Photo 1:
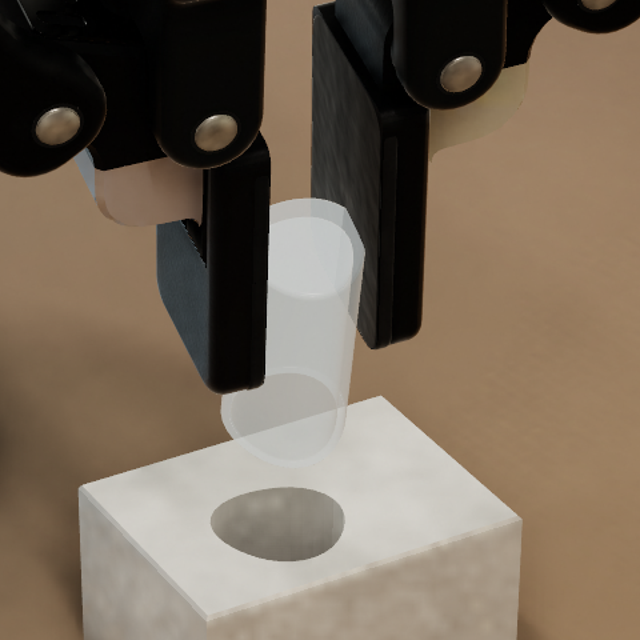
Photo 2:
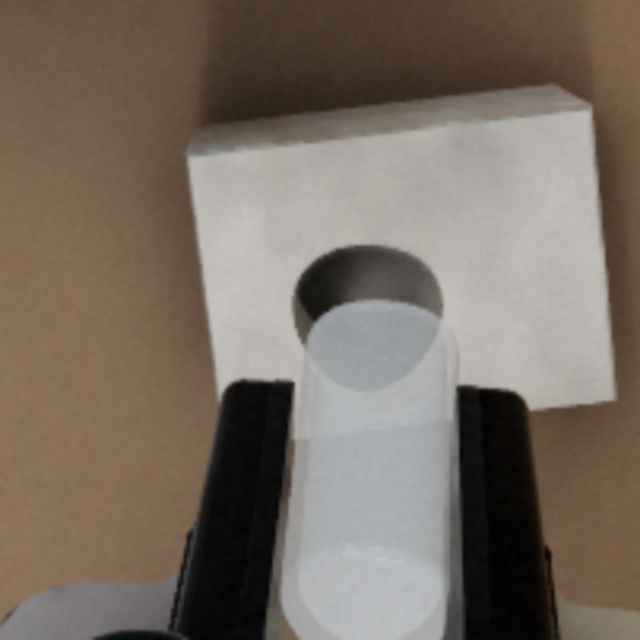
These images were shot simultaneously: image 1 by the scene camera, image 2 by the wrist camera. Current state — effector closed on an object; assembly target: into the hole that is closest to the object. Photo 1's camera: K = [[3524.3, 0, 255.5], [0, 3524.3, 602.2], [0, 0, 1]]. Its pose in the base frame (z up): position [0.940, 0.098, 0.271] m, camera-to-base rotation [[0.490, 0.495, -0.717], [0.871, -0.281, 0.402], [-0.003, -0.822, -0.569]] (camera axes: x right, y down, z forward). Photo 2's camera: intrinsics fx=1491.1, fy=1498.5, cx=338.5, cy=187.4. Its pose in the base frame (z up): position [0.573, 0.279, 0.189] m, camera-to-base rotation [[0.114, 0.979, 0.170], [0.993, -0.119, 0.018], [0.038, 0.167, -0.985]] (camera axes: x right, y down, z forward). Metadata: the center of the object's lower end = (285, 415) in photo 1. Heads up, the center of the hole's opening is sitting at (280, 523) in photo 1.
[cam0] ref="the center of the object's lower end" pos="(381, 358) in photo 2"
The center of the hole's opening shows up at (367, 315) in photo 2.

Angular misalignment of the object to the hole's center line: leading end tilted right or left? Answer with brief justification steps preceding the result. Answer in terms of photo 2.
Leading end at (381, 358)
30 mm back along its center line: (370, 576)
If it were straight, that would be at (405, 459)
The difference has a component of 33.1 px left
At about 11.78 px/mm, that's 33.1 / 11.78 = 2.8 mm
Its tail end leans asin(2.8 / 30) = 5° that way, so its leading end points right
So: Right
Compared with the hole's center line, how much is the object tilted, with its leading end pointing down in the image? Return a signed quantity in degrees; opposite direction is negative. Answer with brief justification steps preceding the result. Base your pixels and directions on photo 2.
Leading end at (381, 358)
30 mm back along its center line: (370, 576)
If it were straight, that would be at (405, 459)
The difference has a component of 127.6 px down in the image
At about 11.26 px/mm, that's 127.6 / 11.26 = 11.3 mm
Its tail end leans asin(11.3 / 30) = 22° that way, so its leading end points up in the image
So: -22
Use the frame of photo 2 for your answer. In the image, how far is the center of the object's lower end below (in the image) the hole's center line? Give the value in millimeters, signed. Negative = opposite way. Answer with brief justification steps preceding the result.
Leading end at (381, 358), hole at (367, 315)
Gap along the axis ≈ 16.0 mm
Pushed straight in, it lands at (372, 318)
Its miss has a component of 3.4 px down in the image
Scale that way ≈ 8.59 px/mm
Offset = 3.4 / 8.59 = 0.4 mm
So: 0.4
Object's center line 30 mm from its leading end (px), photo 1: (302, 266)
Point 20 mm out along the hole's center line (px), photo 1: (280, 387)
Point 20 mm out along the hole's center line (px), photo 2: (378, 365)
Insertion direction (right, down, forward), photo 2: [-0.04, -0.17, 0.99]
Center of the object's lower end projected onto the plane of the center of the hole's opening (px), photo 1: (285, 523)
